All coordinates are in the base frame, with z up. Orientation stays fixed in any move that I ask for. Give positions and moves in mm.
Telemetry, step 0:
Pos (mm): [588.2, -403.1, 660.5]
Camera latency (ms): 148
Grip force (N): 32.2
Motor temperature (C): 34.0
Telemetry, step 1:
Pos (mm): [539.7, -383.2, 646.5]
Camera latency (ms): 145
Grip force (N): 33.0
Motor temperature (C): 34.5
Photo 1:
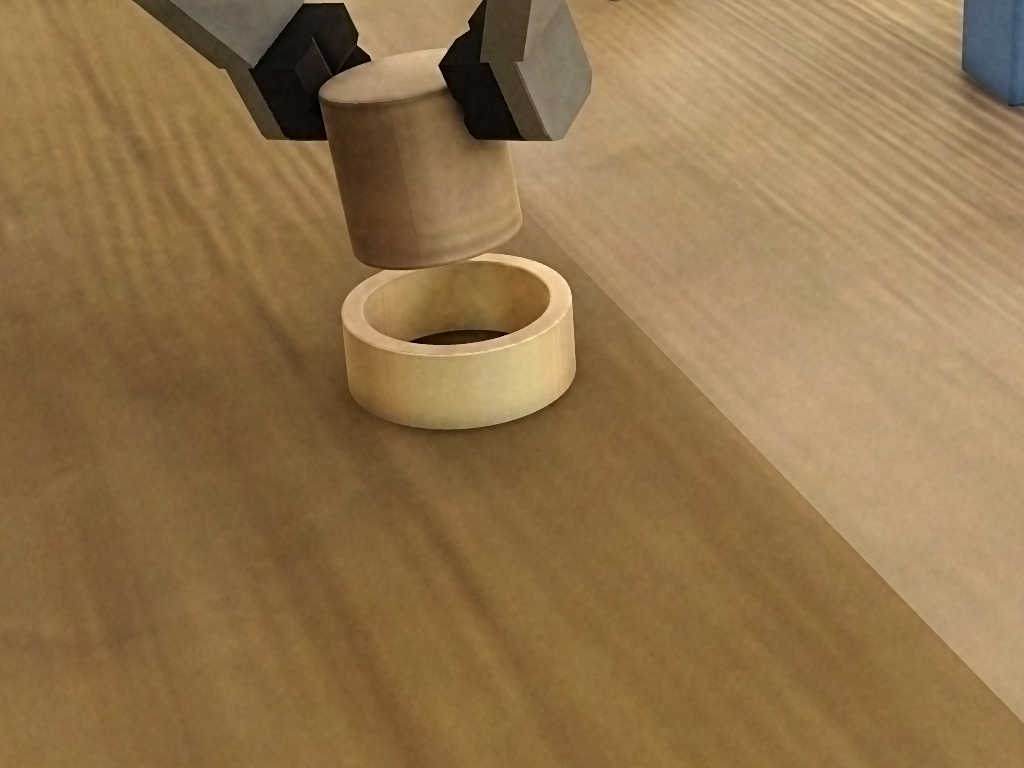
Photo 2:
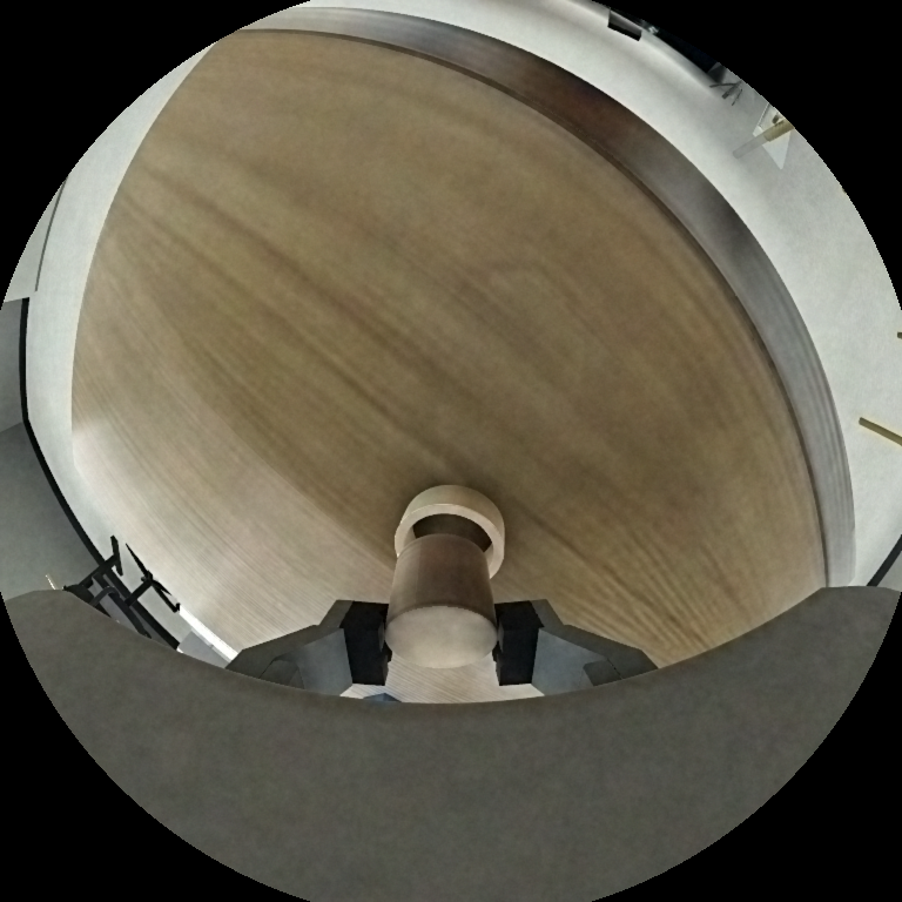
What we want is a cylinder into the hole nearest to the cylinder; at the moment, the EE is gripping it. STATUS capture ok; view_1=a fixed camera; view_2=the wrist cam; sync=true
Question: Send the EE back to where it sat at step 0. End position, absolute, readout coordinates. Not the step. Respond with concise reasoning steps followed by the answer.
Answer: Now at [539.7, -383.2, 646.5]
Move by [48.5, -19.9, 14.0]
x: 539.7 + 48.5 = 588.2
y: -383.2 - 19.9 = -403.1
z: 646.5 + 14.0 = 660.5
Answer: [588.2, -403.1, 660.5]
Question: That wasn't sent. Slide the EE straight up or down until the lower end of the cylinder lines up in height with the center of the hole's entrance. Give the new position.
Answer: [539.7, -383.2, 632.7]
